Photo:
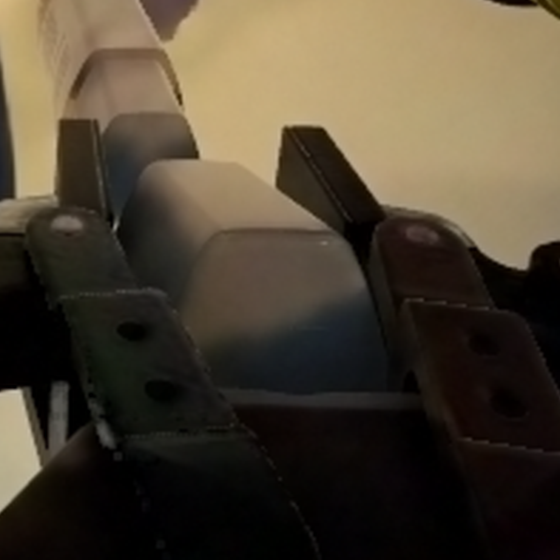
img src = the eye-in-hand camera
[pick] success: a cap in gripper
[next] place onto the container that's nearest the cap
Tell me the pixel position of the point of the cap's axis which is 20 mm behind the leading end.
(221, 343)
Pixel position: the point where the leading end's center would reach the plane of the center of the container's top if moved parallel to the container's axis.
(149, 176)
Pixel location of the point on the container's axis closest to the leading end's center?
(181, 323)
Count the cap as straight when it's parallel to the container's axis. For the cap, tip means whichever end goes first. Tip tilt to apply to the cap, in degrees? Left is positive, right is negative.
-5.3°
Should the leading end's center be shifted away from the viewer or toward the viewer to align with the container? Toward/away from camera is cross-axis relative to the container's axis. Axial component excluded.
away
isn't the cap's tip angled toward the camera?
no
